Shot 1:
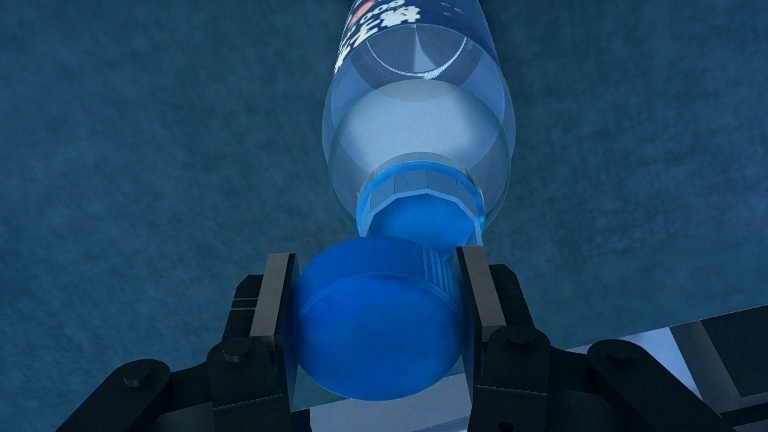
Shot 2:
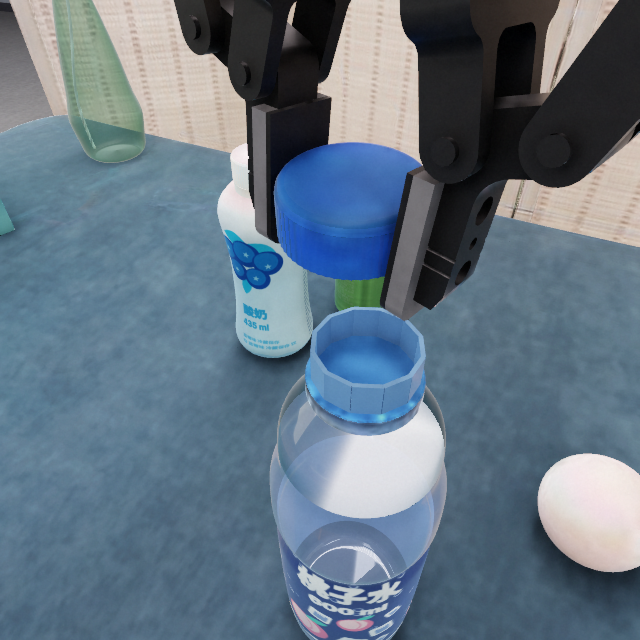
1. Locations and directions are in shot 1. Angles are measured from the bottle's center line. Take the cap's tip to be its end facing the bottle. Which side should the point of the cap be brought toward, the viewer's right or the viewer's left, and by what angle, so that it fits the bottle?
The viewer's right, 3°

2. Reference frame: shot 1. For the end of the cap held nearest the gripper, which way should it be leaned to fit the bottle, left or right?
left

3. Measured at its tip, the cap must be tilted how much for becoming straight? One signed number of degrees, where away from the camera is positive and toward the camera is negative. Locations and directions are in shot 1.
+5°

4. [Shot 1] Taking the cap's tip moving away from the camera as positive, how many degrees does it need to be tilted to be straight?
5°

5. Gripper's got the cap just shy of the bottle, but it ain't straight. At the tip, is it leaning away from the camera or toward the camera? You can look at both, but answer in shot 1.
Toward

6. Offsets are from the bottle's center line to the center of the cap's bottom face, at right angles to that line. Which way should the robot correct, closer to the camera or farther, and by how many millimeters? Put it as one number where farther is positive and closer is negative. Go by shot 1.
+4.1 mm

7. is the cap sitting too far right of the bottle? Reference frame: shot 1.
no

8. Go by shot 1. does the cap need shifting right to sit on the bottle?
yes

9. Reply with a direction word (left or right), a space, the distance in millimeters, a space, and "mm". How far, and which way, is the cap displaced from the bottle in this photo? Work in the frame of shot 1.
left 11.4 mm
